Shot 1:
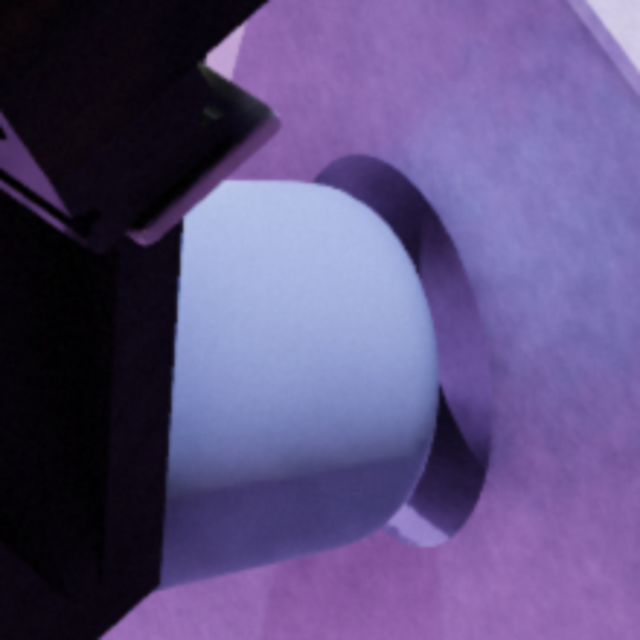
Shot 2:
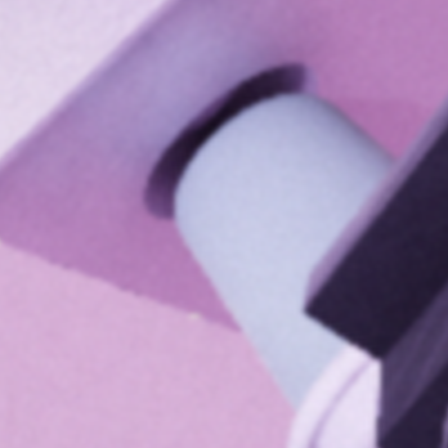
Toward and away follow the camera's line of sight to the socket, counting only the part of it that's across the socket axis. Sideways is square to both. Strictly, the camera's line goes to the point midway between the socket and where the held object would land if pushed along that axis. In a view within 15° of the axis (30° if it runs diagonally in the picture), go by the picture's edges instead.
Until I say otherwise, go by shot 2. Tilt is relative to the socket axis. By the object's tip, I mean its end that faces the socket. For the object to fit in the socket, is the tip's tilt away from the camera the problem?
Yes
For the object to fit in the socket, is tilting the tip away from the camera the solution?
No
